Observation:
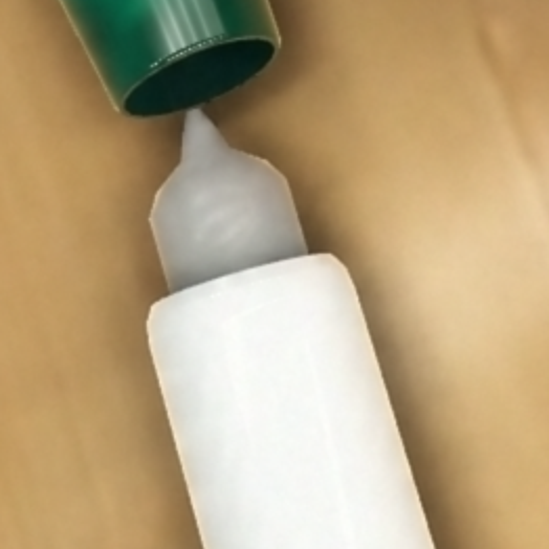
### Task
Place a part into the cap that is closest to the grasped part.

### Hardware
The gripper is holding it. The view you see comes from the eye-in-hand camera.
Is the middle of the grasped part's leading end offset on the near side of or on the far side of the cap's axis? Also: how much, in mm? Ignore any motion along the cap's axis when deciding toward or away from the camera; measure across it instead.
near side, 2.2 mm
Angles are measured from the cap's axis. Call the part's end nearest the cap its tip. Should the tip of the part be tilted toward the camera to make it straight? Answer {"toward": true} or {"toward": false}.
{"toward": false}
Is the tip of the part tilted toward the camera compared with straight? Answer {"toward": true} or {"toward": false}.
{"toward": true}
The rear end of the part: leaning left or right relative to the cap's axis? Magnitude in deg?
left, 6.3°
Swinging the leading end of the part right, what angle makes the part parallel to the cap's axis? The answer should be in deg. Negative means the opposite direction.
-6.3
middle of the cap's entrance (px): (200, 78)
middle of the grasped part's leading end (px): (193, 110)
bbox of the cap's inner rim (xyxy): [124, 38, 274, 116]
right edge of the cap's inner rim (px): (275, 47)
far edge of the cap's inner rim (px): (208, 100)
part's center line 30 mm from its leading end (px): (294, 460)
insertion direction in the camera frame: [-0.38, -0.91, 0.18]
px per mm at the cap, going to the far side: 3.6
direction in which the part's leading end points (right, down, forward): [-0.28, -0.95, 0.14]
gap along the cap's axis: 3.0 mm
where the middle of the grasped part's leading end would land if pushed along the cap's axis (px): (179, 78)
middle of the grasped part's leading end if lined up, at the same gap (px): (213, 110)
